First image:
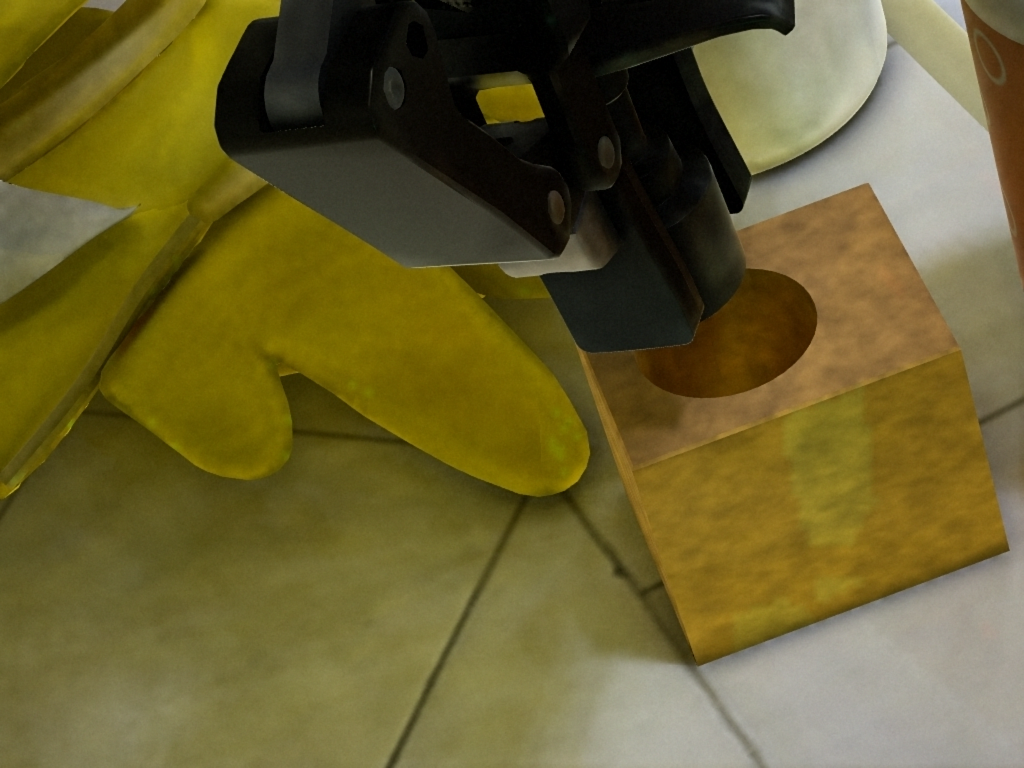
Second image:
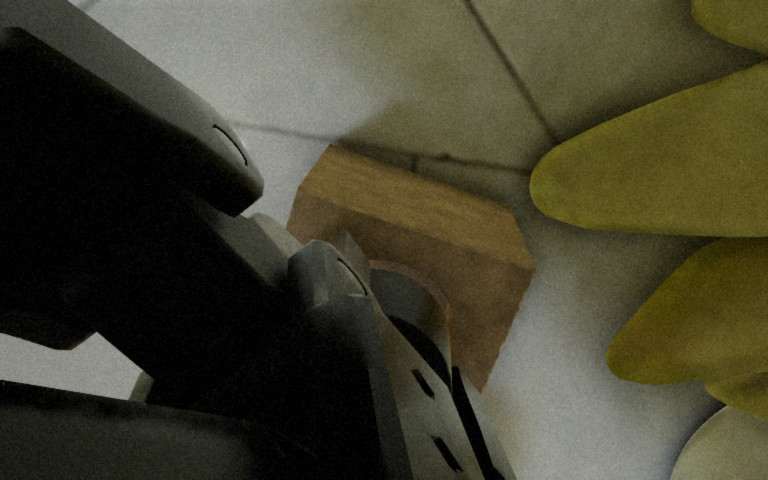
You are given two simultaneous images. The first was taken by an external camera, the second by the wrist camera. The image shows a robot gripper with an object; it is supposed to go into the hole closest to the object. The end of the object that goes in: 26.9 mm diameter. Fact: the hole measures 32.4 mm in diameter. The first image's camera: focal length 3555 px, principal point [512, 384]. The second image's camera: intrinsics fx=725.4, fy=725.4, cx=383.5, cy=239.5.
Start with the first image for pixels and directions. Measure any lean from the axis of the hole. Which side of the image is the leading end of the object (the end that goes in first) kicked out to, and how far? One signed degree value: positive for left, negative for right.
-4°
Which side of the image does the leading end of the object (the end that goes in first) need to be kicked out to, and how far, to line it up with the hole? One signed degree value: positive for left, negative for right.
4°
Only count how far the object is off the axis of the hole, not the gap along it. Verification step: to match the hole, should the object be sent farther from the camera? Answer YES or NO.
YES
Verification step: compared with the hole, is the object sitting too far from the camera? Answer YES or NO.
NO
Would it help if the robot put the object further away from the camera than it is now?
Yes
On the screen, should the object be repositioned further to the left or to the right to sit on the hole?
It should be repositioned further to the right.
